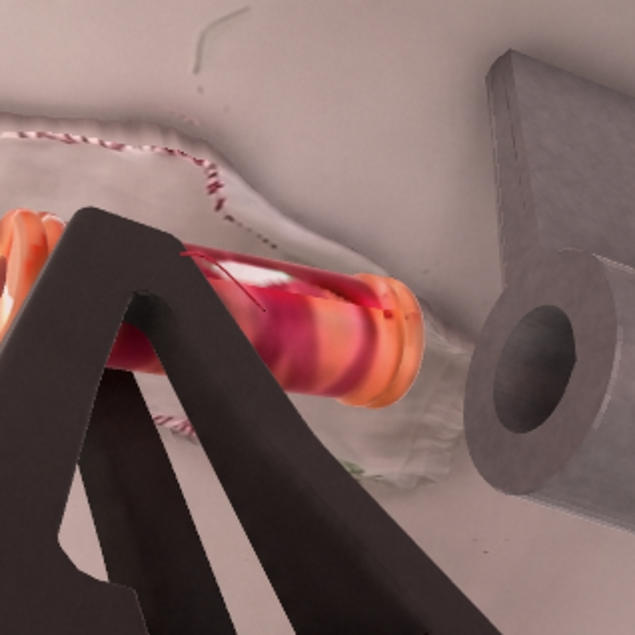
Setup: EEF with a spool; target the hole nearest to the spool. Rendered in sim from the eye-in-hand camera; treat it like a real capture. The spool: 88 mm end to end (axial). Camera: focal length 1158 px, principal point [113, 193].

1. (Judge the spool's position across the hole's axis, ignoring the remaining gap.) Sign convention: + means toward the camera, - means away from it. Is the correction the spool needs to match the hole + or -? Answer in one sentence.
The correction is -.
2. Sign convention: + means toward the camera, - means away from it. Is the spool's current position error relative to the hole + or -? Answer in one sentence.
The error is +.
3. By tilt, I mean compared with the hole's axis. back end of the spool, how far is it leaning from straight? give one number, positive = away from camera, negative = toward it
-12°
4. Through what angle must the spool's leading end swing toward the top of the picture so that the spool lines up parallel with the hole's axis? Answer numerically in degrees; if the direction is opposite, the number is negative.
-8
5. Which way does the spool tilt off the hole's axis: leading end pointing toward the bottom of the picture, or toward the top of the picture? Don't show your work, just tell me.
Up
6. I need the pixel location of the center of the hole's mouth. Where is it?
[533, 368]
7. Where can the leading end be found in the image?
[387, 344]
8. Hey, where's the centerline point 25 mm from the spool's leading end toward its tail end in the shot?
[237, 319]
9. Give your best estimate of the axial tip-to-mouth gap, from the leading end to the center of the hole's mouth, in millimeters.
25.8 mm
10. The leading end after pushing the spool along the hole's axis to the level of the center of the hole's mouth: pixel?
[542, 396]
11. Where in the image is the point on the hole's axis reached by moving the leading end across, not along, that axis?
[382, 316]
